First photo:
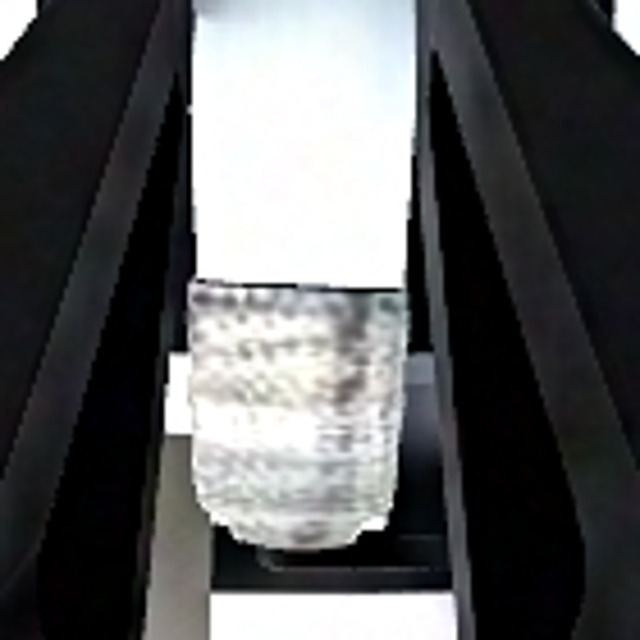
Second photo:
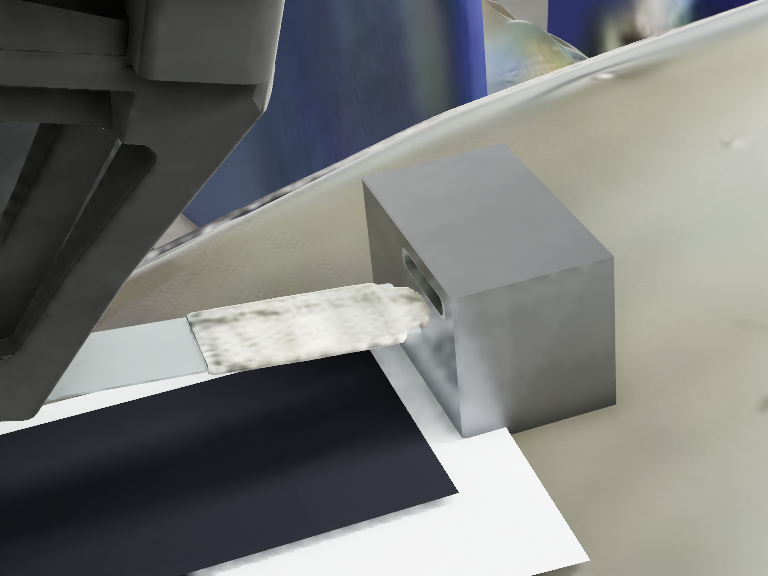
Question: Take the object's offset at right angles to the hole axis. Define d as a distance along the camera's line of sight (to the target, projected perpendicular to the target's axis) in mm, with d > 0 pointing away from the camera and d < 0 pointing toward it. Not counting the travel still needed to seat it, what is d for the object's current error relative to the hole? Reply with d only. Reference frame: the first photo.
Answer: -0.8
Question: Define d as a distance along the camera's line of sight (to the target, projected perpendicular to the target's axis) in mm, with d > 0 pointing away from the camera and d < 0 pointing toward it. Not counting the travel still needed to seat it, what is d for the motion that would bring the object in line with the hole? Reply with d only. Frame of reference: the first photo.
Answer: 0.8
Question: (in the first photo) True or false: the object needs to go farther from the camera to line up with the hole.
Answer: True
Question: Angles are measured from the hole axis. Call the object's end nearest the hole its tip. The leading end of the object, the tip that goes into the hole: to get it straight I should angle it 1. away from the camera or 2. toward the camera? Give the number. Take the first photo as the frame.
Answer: 2
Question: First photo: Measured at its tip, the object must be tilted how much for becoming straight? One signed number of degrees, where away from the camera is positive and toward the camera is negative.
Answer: -6.1°
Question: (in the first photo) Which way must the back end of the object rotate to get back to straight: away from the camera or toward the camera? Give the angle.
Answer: Away from the camera, 6.1°
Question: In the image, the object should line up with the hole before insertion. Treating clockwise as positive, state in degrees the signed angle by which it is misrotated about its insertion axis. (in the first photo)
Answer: +3.3°
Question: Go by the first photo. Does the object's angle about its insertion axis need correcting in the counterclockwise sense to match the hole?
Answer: Yes.
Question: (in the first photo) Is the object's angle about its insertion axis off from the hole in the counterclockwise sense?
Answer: No.
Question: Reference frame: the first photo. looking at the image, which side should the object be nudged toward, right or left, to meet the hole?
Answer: right
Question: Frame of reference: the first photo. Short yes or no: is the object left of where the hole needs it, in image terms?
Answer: Yes
